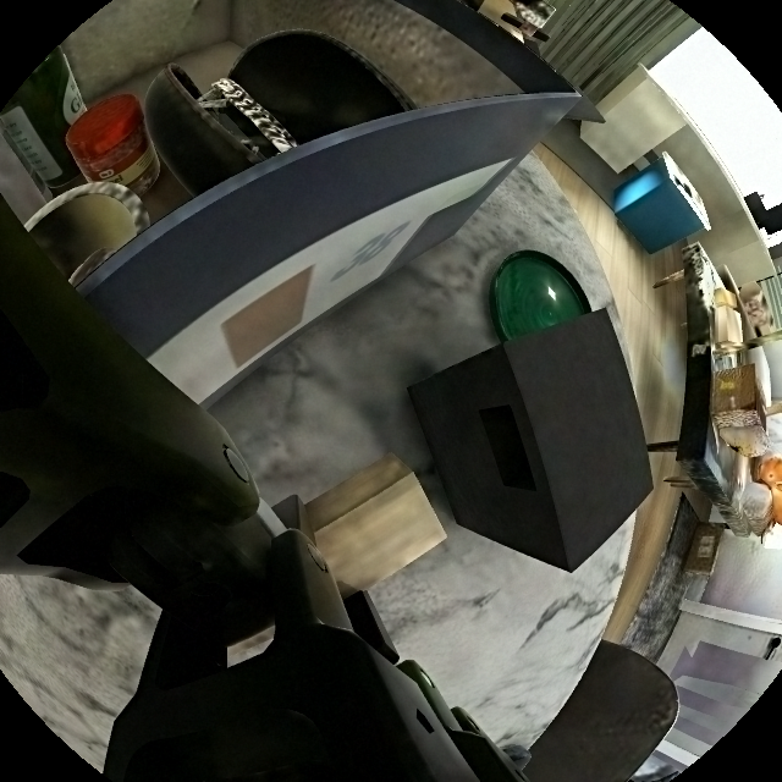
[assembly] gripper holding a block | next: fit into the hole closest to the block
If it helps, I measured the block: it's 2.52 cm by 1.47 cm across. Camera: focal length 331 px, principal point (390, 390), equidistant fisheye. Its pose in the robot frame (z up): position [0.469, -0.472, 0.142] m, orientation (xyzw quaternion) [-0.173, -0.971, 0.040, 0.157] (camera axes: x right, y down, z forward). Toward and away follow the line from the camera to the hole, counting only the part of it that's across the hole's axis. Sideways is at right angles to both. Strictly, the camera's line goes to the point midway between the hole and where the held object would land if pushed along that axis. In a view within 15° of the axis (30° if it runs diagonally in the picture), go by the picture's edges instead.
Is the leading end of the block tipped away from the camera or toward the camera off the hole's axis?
toward
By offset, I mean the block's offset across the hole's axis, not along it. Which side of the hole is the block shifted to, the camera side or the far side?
The camera side, 2 mm.
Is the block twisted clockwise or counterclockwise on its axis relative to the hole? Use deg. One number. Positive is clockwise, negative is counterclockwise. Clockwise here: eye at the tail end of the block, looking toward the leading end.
17.8
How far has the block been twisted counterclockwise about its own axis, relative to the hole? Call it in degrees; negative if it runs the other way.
-17.8
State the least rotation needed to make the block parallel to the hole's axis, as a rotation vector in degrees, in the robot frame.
[0, -5, -10]
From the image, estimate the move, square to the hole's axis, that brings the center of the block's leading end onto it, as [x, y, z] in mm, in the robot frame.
[0.0, 0.3, -1.7]
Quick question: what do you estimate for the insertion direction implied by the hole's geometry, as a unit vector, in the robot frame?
[-1.00, 0.00, 0.00]
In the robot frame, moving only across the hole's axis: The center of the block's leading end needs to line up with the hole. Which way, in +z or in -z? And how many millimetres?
2 mm -z
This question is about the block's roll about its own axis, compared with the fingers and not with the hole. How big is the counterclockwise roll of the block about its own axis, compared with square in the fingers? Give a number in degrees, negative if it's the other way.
-11.4
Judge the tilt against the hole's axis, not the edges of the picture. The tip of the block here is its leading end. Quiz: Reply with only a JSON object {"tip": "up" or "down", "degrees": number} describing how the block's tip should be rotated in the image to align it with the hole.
{"tip": "down", "degrees": 8.3}
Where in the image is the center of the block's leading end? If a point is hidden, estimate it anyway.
(420, 495)
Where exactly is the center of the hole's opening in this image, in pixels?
(507, 449)
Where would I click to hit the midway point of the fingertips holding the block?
(301, 560)
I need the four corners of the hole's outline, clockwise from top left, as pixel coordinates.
(478, 410), (509, 404), (537, 491), (503, 485)
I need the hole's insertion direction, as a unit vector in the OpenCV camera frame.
[0.89, -0.32, 0.32]
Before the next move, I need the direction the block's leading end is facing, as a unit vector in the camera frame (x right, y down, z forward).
[0.84, -0.49, 0.24]
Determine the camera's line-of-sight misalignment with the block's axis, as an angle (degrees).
81.6
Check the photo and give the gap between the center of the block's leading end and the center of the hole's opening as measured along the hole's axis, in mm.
33
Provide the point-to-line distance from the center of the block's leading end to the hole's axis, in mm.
2
